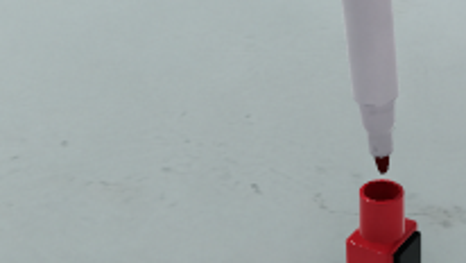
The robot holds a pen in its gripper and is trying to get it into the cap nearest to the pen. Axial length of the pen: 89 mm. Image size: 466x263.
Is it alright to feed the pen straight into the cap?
Not yet. Tilt the pen's top 3.9 degrees right and 3.2 degrees away from the camera, pivoting on its leading end. Shift the pen 2.9 mm towards the camera. Then push it straight in.
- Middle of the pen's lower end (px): (383, 172)
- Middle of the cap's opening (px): (381, 191)
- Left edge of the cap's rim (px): (363, 191)
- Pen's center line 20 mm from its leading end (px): (375, 86)
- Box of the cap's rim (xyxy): [363, 181, 399, 201]
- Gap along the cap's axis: 2.7 mm
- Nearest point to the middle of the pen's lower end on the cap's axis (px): (381, 179)
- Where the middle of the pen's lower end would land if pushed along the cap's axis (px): (383, 183)
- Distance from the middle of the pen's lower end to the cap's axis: 2.9 mm
